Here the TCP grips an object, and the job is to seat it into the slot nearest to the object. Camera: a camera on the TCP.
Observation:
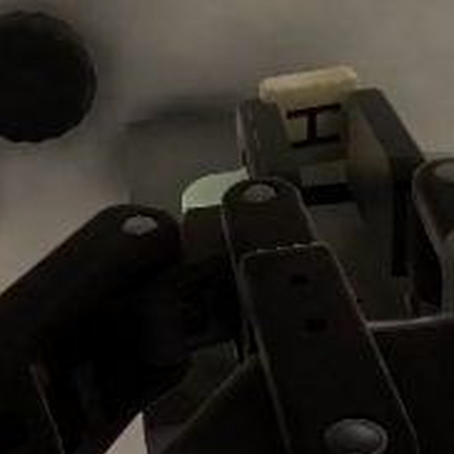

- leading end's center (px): (309, 161)
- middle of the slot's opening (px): (310, 195)
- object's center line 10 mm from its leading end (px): (309, 118)
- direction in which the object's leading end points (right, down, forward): [0.03, 0.87, 0.49]
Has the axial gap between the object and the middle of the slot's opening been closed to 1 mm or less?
no
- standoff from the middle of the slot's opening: 10.1 mm
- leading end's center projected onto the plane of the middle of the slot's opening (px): (307, 200)
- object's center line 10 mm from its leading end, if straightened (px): (310, 120)
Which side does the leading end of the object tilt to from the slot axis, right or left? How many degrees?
1° right
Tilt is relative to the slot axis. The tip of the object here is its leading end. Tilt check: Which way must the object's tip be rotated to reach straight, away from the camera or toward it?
The tip must be rotated 3° away from the camera.
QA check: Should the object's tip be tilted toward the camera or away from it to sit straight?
The tip should be tilted 3° away from the camera.
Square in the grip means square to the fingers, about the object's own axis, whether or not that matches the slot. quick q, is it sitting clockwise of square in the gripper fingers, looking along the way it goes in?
no
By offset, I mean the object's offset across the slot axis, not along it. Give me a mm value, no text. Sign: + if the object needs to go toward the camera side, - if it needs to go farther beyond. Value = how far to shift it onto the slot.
-1.7
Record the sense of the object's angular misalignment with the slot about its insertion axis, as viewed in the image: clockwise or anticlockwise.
anticlockwise
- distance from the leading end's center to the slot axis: 1.8 mm
